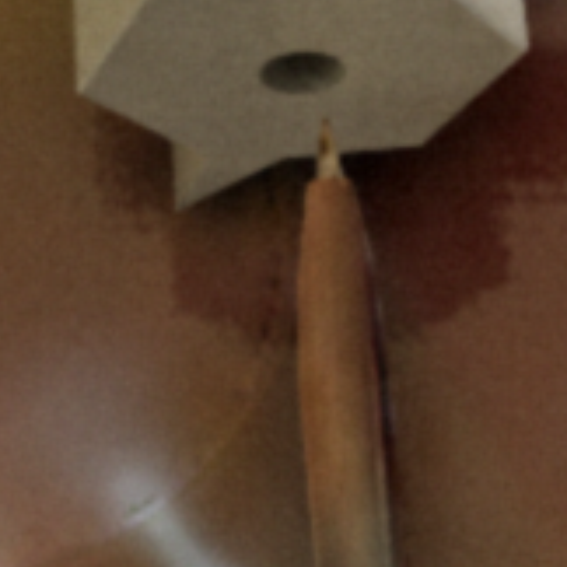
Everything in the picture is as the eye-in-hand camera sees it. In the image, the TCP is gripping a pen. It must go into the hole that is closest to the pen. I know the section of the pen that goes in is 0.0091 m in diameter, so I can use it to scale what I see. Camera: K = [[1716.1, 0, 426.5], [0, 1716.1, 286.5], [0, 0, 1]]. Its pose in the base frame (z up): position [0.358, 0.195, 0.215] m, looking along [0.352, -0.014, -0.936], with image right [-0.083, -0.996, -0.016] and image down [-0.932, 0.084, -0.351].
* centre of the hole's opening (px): (302,73)
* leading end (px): (325,118)
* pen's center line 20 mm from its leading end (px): (337,278)
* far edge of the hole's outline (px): (304,93)
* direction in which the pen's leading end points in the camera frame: [-0.09, -0.96, 0.28]
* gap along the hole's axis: 2.9 mm
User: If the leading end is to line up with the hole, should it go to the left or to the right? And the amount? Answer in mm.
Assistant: 2.3 mm left
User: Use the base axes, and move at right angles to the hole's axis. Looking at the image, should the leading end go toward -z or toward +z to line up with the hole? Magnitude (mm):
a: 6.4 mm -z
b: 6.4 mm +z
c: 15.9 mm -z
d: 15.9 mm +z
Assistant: b
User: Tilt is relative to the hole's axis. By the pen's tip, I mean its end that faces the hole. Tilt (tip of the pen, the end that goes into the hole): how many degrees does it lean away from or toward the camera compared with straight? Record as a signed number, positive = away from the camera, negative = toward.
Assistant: -4°
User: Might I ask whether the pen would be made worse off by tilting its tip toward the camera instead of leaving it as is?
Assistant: Yes
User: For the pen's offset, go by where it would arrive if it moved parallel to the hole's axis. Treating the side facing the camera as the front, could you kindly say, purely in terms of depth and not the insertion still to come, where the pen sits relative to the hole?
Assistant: Behind it
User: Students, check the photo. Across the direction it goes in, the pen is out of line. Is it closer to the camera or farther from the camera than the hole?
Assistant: Farther
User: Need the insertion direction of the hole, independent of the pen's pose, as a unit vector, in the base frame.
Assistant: [1.00, 0.00, 0.00]
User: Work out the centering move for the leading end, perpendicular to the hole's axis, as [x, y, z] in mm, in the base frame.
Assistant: [0.0, 2.0, 6.4]
